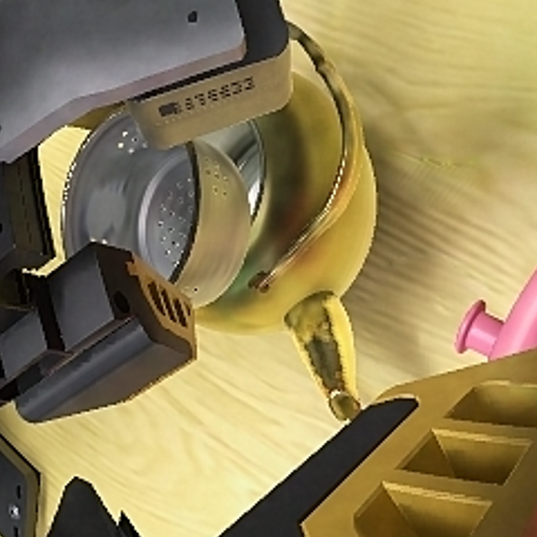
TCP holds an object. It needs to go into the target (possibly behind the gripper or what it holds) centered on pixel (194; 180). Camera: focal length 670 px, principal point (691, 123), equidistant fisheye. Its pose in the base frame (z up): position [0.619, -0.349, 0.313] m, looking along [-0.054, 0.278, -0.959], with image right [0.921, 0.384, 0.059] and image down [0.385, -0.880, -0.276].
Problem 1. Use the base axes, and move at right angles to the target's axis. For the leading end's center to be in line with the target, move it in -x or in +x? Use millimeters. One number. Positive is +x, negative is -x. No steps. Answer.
-23.6

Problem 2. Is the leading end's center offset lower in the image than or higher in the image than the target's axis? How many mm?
lower, 18.3 mm

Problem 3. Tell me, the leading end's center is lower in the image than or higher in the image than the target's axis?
lower

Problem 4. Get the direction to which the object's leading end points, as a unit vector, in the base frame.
[0.01, -0.01, -1.00]

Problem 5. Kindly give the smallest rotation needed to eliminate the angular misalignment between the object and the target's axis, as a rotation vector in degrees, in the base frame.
[0, 0, 0]

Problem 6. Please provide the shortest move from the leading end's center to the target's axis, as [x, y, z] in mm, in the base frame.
[-23.6, 13.1, 0.0]

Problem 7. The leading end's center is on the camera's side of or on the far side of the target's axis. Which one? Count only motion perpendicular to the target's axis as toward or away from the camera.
camera's side

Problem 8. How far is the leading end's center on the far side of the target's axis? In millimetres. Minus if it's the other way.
-19.8

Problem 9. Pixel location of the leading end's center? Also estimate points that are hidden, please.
(193, 226)

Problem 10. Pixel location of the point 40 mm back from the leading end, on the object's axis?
(128, 207)

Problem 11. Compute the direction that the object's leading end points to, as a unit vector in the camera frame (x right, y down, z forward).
[-0.05, 0.28, 0.96]

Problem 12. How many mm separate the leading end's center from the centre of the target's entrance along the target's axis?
17.2 mm

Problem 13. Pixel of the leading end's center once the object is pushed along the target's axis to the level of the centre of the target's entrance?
(217, 232)

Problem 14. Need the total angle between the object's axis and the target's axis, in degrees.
1 deg
